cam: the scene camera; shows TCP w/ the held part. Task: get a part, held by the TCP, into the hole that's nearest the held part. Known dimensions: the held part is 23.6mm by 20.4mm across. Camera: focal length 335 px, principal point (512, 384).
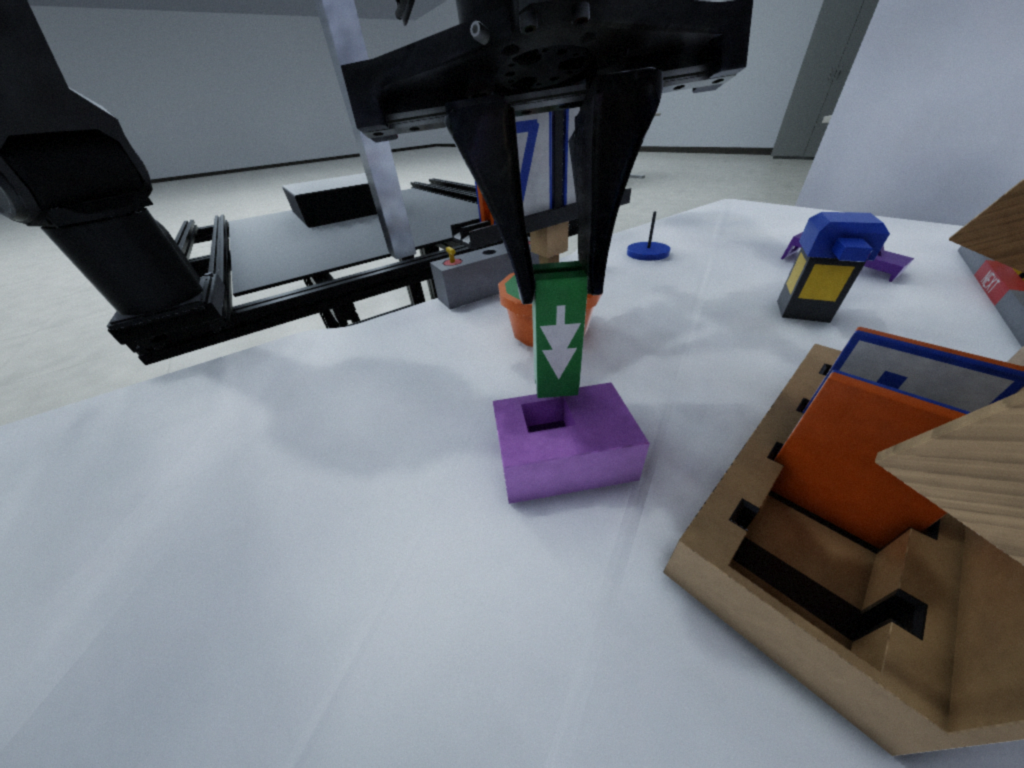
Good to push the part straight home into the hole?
Not yet. Twist the part 6° counterclockwise, as seen from its upper end. Shift the part 5 mm left and 17 mm to the near side. Then slide it straight in.
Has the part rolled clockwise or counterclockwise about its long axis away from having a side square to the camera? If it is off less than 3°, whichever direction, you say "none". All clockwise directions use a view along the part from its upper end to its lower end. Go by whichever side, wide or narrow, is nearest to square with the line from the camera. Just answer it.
Counterclockwise
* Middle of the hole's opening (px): (547, 414)
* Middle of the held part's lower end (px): (555, 386)
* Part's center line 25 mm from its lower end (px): (556, 351)
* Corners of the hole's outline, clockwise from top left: (520, 404), (564, 397), (576, 424), (528, 432)
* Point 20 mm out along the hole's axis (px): (547, 387)
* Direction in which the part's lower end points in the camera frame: [0.06, 0.77, 0.63]
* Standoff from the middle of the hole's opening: 6 mm
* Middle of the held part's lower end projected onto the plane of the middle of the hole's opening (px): (555, 394)
